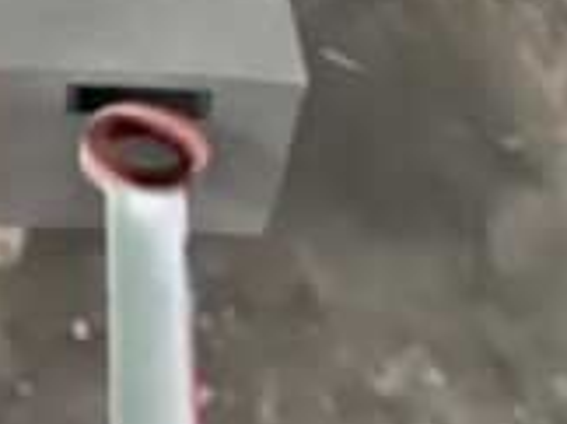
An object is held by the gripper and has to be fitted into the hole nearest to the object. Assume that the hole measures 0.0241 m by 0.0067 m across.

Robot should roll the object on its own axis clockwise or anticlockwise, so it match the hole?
anticlockwise
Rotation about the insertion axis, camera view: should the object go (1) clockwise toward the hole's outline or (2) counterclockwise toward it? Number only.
2
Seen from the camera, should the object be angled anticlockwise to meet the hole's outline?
Yes
